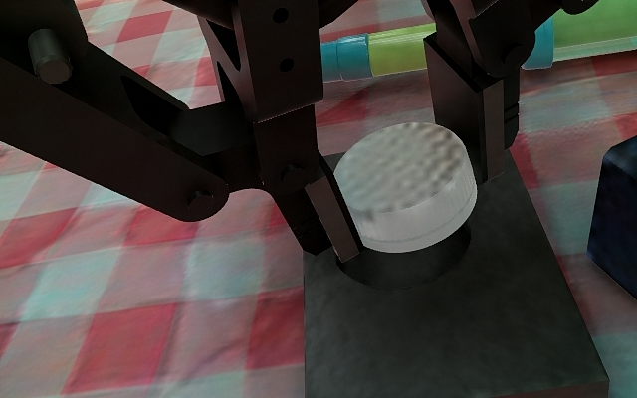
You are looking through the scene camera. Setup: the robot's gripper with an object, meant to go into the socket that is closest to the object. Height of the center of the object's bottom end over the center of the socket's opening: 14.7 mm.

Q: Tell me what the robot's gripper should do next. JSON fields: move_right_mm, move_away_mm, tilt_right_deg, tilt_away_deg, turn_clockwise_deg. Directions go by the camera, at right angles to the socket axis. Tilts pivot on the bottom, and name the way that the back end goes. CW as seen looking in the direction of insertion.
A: {"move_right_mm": -4.3, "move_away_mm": 3.6, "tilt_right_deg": 7, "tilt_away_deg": 1, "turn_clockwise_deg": 0}
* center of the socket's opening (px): [399, 234]
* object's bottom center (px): [409, 201]
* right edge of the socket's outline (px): [469, 221]
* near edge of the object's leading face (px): [419, 250]
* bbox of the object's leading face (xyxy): [345, 156, 477, 253]
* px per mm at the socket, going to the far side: 2.5
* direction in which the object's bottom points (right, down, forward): [0.34, 0.70, 0.63]
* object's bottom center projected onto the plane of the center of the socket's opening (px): [416, 240]
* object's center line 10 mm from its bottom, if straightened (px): [404, 172]
